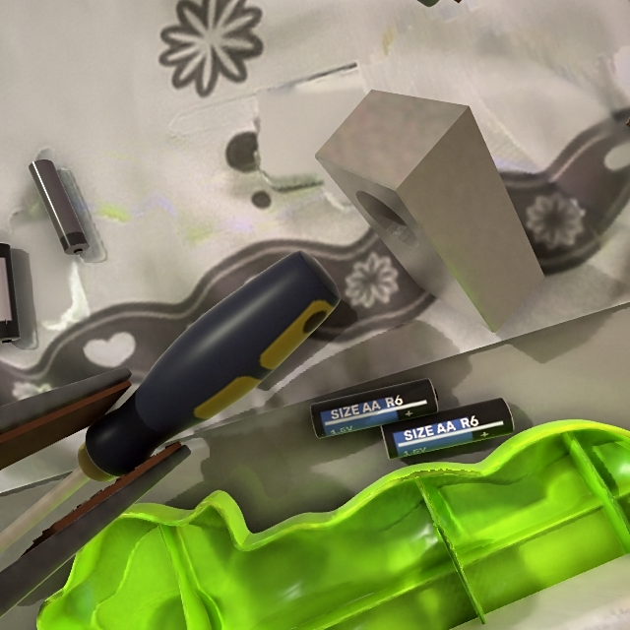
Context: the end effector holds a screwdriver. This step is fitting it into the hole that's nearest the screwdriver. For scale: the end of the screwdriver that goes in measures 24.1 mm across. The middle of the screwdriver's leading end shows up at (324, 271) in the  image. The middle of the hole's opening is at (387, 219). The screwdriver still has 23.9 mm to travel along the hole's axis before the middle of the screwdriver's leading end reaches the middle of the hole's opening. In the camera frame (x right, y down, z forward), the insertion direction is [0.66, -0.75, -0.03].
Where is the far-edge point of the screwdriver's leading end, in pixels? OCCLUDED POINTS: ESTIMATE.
(327, 269)
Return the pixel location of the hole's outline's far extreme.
(380, 225)
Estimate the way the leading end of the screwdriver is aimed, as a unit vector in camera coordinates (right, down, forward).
[0.76, -0.62, -0.19]
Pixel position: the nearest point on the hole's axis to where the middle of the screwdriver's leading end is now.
(334, 279)
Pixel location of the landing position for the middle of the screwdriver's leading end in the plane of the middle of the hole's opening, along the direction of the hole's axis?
(374, 213)
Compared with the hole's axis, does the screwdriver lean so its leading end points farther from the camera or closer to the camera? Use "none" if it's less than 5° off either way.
Closer
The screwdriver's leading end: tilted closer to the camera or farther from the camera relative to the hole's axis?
Closer
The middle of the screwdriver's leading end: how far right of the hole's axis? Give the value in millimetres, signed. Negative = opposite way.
-4
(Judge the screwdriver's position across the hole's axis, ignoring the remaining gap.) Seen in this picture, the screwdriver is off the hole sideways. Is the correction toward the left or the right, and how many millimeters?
Toward the right, 4 mm
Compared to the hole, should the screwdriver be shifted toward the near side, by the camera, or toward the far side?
Toward the near side, 6 mm.
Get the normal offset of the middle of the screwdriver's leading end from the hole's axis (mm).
7
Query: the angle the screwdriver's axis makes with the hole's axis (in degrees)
13
